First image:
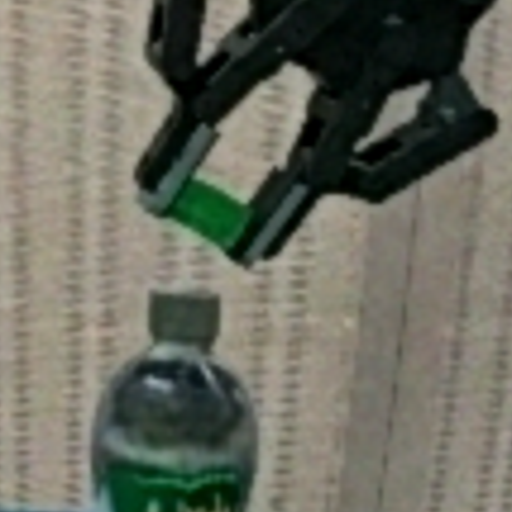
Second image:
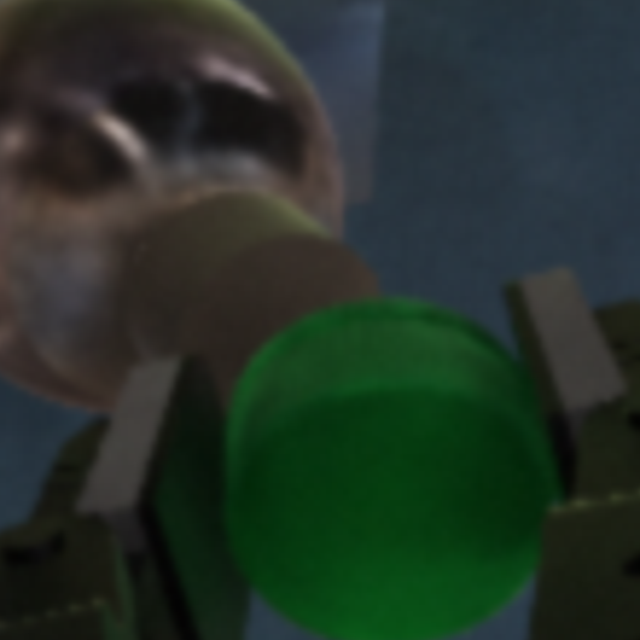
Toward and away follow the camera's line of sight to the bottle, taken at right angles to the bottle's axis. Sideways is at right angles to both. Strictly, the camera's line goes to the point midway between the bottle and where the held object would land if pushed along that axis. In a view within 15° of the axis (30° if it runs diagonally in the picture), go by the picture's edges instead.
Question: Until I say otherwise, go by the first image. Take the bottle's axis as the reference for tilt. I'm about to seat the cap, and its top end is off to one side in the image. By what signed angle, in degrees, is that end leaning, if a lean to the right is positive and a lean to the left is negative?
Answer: 26.2°
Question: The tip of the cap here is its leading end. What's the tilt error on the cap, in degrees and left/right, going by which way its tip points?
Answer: 26.2° left
